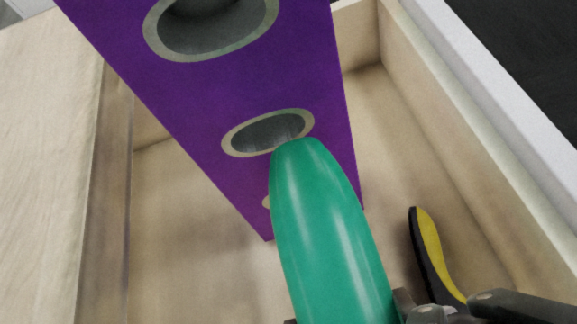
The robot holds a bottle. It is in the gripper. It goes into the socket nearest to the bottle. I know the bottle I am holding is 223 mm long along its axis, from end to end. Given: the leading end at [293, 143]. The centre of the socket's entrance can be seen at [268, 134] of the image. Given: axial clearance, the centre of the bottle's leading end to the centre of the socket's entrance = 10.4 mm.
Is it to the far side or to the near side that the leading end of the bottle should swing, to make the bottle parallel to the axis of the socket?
far side
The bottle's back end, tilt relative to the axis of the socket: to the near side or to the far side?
far side
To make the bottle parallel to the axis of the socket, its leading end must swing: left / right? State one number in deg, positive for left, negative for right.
-0.1
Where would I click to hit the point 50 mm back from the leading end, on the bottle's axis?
[319, 229]
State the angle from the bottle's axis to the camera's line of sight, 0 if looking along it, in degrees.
62.6 deg
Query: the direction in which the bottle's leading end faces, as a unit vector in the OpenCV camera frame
[-0.25, -0.87, 0.42]
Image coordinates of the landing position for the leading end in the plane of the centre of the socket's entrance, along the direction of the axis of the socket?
[289, 129]
